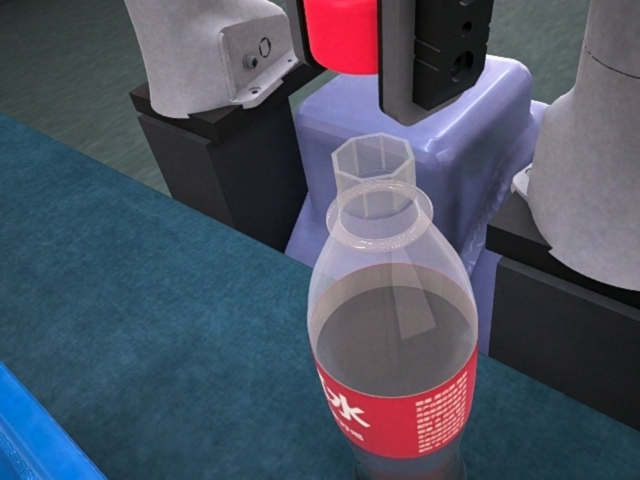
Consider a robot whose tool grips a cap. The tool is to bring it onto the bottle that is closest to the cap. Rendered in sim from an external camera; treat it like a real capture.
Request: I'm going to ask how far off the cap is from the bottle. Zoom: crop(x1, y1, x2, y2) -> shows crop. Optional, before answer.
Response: crop(270, 0, 520, 250)
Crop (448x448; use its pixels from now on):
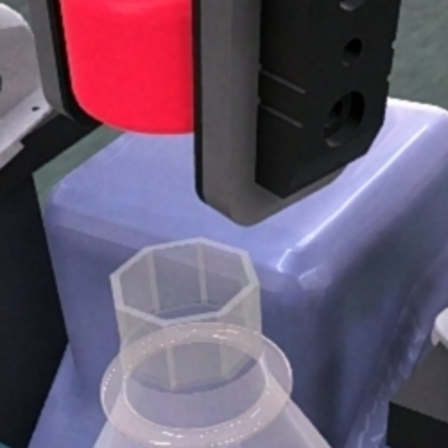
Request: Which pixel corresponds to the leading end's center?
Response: (181, 84)
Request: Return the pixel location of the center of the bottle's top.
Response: (182, 279)
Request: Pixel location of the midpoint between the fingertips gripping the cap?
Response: (189, 97)
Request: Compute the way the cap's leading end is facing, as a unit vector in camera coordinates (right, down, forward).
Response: [0.12, 0.69, 0.71]
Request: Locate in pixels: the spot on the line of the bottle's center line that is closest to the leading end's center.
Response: (161, 86)
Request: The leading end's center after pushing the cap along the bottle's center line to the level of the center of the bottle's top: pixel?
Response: (200, 277)
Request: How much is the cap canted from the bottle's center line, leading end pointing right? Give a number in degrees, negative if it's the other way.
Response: -2
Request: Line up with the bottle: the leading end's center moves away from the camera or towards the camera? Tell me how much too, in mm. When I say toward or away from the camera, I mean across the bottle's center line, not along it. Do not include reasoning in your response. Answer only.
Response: 0.0 mm
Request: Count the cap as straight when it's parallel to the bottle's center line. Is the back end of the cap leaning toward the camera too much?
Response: Yes
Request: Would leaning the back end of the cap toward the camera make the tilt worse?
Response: Yes
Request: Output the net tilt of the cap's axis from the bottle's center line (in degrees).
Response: 4°
